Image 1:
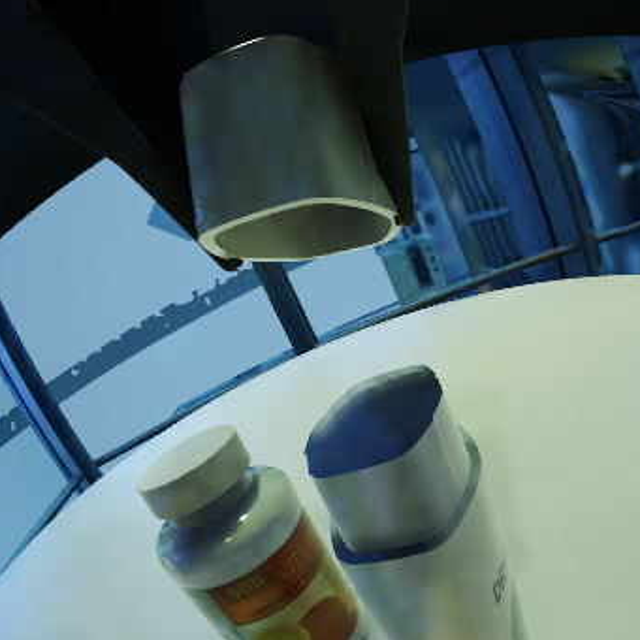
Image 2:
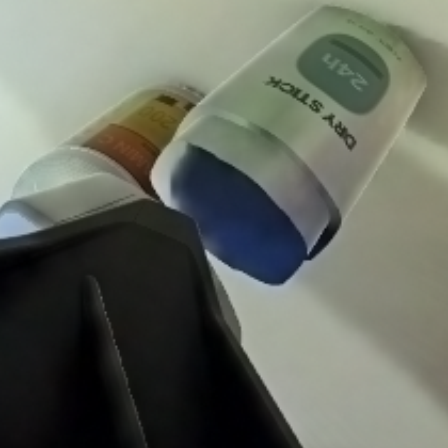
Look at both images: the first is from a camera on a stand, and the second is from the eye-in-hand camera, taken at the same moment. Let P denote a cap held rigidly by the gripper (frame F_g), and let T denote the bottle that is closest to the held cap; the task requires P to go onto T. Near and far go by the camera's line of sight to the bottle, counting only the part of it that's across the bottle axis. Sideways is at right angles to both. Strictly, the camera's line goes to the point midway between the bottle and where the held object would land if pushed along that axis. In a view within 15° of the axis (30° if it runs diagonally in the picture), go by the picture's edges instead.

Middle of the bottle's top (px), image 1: (374, 410)
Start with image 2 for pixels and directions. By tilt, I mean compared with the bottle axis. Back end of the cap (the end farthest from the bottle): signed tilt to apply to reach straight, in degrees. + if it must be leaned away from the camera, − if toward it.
8°
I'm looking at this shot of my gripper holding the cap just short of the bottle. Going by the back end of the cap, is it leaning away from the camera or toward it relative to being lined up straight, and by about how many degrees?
Toward the camera, 8°
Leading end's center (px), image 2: (145, 277)
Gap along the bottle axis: 32 mm
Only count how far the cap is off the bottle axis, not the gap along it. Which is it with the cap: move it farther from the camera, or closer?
Move it farther from the camera, 1 mm.
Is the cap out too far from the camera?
No
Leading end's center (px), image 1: (312, 238)
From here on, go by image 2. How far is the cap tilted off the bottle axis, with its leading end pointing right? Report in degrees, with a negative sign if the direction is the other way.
13
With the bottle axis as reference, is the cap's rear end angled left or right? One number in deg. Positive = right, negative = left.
-13
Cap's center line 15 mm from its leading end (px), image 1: (297, 159)
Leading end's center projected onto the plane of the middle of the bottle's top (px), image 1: (381, 401)
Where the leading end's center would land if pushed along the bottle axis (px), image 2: (215, 201)
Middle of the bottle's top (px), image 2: (224, 212)
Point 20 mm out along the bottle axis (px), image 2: (184, 258)
